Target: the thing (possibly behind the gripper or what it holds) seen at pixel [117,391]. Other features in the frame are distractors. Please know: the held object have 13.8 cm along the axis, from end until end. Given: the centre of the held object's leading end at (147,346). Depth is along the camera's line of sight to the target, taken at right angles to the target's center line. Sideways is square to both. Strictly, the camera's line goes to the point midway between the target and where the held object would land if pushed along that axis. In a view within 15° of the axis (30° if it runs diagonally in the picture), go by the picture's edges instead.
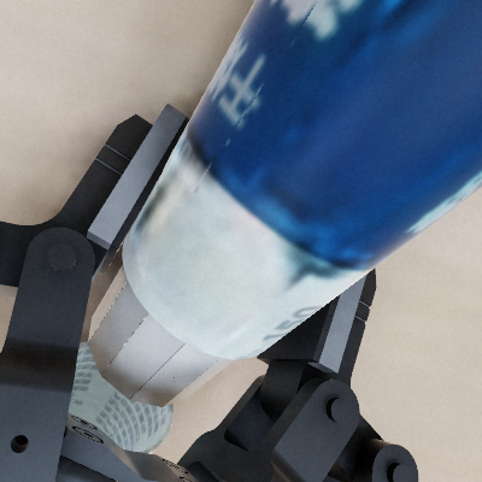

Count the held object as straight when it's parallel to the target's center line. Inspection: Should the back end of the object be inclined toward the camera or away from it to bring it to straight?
The back end should be inclined 9.0° away from the camera.

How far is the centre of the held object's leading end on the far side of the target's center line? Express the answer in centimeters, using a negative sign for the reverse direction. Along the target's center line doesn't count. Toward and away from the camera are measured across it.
0.32

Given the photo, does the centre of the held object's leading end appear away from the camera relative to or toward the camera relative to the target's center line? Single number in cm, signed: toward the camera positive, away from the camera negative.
-0.32
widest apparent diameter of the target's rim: 125 px
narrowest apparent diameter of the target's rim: 99 px
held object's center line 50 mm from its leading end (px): (238,240)
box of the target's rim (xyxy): [56, 342, 170, 453]
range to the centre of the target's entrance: 12.9 cm

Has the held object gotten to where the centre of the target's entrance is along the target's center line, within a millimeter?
no
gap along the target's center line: 2.26 cm
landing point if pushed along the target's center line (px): (119,384)
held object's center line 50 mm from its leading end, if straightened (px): (237,224)
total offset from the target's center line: 0.33 cm
